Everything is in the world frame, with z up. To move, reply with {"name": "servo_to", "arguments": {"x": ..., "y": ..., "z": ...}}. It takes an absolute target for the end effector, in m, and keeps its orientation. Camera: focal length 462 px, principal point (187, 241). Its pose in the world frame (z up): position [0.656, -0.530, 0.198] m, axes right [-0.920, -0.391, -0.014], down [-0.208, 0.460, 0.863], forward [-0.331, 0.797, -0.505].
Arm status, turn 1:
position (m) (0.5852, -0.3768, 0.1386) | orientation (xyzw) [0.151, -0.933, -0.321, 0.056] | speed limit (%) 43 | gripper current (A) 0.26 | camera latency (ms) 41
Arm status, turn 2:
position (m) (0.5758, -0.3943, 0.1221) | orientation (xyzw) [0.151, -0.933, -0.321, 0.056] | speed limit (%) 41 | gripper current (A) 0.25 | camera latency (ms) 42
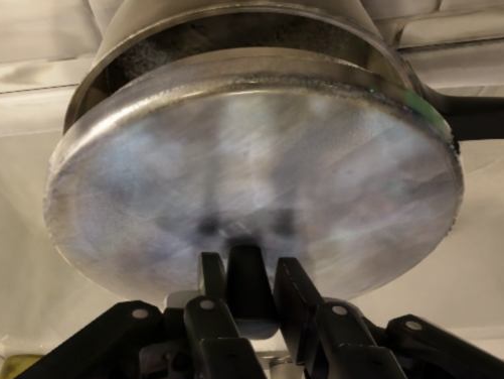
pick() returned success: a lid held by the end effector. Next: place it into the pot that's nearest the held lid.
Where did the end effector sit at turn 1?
(0.5852, -0.3768, 0.1386)
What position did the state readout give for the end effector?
(0.5758, -0.3943, 0.1221)
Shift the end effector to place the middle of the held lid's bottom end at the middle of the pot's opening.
{"name": "servo_to", "arguments": {"x": 0.5711, "y": -0.3841, "z": 0.0970}}
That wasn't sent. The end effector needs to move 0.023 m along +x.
{"name": "servo_to", "arguments": {"x": 0.5988, "y": -0.3943, "z": 0.1221}}
